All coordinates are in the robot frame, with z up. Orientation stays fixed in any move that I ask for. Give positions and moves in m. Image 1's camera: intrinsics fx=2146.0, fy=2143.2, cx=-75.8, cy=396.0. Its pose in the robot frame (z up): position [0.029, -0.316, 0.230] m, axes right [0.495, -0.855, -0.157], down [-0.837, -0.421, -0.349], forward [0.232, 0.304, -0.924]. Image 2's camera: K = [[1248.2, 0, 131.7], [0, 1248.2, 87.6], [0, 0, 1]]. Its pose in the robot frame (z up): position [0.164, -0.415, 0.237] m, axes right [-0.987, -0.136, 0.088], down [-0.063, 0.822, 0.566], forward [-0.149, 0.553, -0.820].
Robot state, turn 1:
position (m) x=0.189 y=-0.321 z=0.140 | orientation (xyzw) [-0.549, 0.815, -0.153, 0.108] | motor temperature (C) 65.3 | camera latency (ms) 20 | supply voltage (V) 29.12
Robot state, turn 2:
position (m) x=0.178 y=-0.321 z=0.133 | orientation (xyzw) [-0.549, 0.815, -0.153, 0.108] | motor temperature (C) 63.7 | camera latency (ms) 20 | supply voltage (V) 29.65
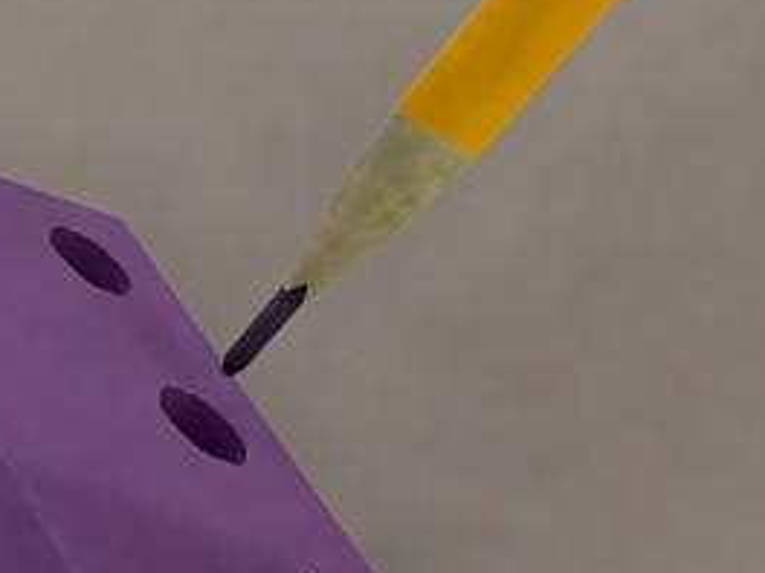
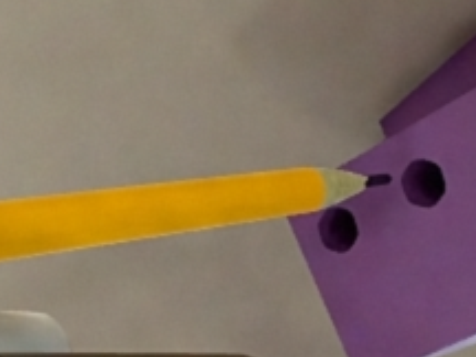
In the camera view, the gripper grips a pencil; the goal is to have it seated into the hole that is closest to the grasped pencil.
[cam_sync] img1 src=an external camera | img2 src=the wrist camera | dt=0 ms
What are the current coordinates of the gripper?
x=0.178 y=-0.321 z=0.133
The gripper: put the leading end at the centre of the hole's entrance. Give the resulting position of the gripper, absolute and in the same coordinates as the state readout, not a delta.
x=0.173 y=-0.322 z=0.135
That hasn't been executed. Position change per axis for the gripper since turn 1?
x=-0.011 y=0.000 z=-0.007
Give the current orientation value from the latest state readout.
[-0.549, 0.815, -0.153, 0.108]
